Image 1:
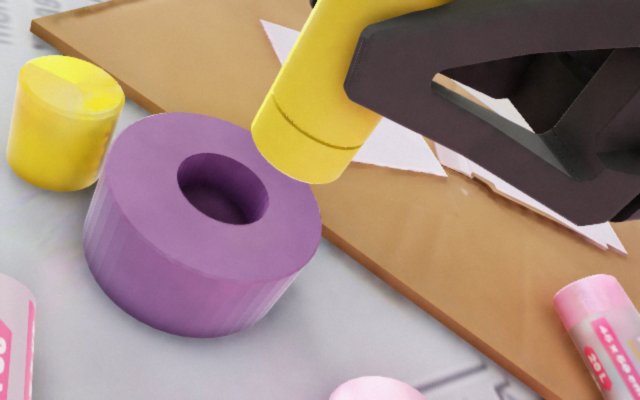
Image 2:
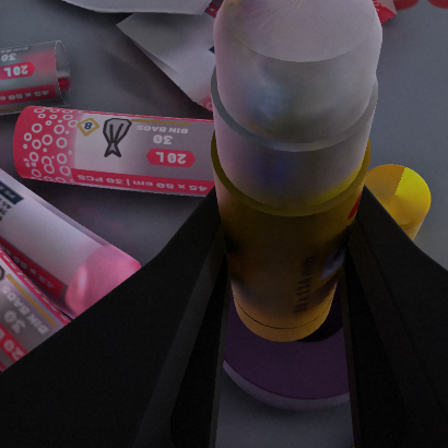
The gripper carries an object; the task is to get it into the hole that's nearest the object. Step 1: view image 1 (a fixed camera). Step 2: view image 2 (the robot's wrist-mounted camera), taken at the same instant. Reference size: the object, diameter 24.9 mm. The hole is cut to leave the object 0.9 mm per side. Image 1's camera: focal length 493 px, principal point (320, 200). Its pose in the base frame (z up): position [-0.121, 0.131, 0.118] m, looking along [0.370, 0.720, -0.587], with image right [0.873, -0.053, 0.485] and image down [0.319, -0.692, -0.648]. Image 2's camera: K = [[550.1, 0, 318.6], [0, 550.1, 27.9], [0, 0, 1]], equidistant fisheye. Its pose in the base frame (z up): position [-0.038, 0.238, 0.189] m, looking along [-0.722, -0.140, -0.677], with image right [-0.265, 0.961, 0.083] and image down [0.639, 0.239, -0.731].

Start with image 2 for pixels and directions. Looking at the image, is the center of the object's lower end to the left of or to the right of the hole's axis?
Left

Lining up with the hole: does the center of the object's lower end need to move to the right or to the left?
Right

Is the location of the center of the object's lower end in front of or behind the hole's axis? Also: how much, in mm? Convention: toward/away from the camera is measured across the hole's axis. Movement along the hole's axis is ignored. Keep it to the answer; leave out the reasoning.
9 mm in front

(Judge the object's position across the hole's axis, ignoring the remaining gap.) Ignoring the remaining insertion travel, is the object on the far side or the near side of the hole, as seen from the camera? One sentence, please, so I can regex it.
It is on the near side.

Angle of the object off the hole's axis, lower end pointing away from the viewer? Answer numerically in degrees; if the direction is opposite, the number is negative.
-0.8

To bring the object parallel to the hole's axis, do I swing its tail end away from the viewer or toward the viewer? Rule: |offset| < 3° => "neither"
neither
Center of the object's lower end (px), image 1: (297, 148)
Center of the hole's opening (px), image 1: (225, 187)
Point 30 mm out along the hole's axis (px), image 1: (271, 104)
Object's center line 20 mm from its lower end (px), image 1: (337, 84)
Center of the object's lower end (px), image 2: (282, 297)
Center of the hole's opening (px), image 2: (307, 300)
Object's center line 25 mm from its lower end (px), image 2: (284, 258)
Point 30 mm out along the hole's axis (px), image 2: (315, 263)
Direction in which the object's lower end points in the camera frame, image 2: [-0.07, 0.74, 0.67]
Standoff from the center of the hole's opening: 25 mm
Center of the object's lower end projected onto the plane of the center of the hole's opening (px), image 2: (280, 323)
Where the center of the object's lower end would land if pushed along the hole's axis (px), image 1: (256, 212)
